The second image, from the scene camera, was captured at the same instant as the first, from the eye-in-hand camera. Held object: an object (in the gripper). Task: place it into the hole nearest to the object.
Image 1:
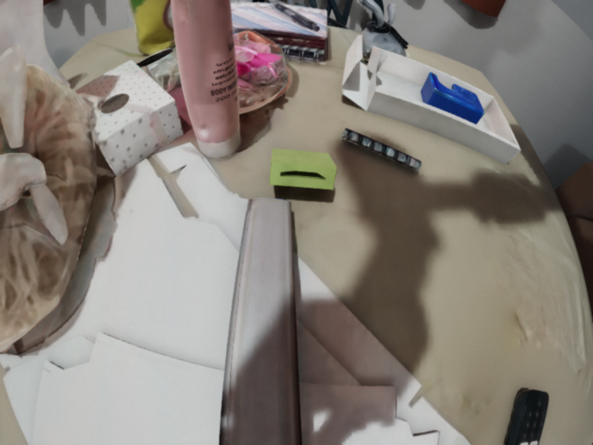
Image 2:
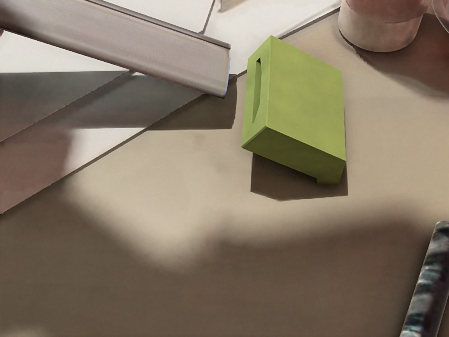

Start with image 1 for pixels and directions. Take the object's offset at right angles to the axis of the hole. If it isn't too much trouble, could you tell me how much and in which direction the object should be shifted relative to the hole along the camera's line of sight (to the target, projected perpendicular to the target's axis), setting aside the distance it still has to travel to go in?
16.4 mm toward the camera
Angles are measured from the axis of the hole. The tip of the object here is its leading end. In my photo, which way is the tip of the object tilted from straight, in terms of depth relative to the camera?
Toward the camera
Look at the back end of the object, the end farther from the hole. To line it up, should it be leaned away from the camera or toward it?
Toward it
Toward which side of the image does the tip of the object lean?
Right
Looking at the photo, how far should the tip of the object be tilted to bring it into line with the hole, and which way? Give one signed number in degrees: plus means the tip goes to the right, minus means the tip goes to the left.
-2°
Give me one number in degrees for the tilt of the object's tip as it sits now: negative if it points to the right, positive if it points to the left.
-2°
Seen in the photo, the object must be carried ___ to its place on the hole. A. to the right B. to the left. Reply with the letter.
A
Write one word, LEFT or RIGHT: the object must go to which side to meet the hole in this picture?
RIGHT
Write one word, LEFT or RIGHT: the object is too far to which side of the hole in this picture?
LEFT
